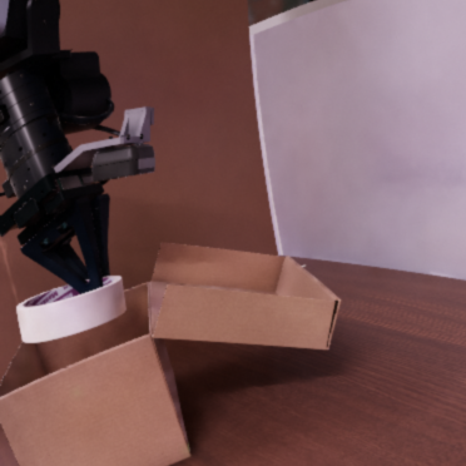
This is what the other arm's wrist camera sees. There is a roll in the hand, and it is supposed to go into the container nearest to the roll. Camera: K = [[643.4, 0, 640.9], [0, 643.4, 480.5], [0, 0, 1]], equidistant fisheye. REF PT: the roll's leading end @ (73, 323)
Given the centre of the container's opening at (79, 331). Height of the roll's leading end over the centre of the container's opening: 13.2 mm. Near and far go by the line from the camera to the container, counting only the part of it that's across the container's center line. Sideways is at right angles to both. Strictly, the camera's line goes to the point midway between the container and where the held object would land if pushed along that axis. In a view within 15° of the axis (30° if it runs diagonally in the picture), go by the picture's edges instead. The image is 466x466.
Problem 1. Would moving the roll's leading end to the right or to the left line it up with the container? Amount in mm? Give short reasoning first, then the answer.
Lower end at (73, 323), container at (79, 331)
Gap along the axis ≈ 13.2 mm
Pushed straight in, it lands at (78, 339)
Its miss has a component of 2.7 px to the left
Scale that way ≈ 1.19 px/mm
Offset = 2.7 / 1.19 = 2.3 mm
Answer: Right, 2.3 mm
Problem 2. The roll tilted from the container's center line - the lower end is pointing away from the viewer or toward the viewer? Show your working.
If it were straight, the roll would be seen about 79° from end-on
It's seen about 80° from end-on
Its top leans 80 - 79 = 1° away from the viewer, so its lower end points toward the viewer
Answer: Toward
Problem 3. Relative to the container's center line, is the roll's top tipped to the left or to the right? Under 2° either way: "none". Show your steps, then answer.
Lower end at (73, 323)
20 mm back along its center line: (69, 297)
If it were straight, that would be at (66, 299)
The difference has a component of 3.2 px to the right
At about 1.24 px/mm, that's 3.2 / 1.24 = 2.6 mm
Its top leans asin(2.6 / 20) = 7° that way, so its lower end points to the left
Answer: Right
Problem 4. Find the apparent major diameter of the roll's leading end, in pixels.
108 px
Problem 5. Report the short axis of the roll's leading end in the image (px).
19 px
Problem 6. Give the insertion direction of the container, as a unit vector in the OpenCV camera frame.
[-0.02, 0.81, 0.58]
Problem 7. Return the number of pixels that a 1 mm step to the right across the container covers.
1.2
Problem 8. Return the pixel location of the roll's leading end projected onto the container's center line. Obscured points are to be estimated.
(74, 316)
